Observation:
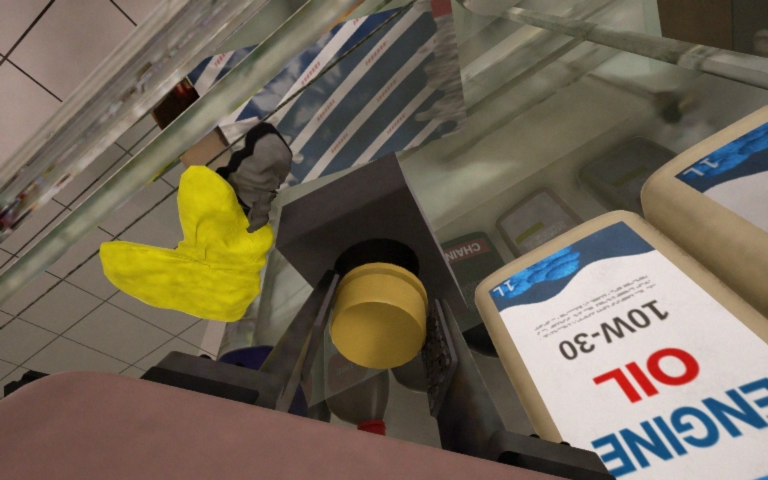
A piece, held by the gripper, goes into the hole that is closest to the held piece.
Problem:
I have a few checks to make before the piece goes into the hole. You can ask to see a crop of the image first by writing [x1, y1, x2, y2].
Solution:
[290, 190, 480, 380]
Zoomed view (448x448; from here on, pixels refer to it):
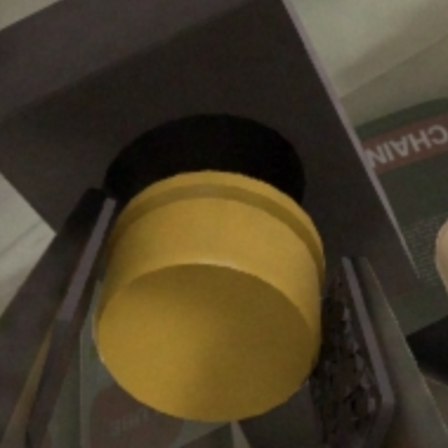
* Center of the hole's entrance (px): (204, 195)
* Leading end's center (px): (215, 261)
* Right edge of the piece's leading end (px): (324, 255)
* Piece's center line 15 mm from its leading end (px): (209, 311)
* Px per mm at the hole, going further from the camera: 3.1
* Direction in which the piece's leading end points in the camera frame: [0.08, -0.49, 0.87]
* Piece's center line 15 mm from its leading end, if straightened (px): (225, 318)
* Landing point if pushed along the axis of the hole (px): (204, 196)
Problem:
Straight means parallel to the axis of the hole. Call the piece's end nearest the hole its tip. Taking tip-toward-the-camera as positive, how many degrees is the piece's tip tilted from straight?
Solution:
-10 degrees
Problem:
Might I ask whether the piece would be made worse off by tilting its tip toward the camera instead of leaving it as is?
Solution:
No
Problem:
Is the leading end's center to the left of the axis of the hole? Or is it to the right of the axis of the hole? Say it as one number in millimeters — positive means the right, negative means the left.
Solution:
0.1
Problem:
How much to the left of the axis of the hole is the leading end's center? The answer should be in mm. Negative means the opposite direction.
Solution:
-0.1
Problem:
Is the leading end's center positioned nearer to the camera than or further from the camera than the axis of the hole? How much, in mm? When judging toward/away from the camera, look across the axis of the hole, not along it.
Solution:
0.4 mm further
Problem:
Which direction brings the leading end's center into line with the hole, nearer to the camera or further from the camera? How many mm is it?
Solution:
0.4 mm nearer
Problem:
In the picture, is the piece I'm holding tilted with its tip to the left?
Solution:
No
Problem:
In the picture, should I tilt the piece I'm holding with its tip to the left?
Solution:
Yes
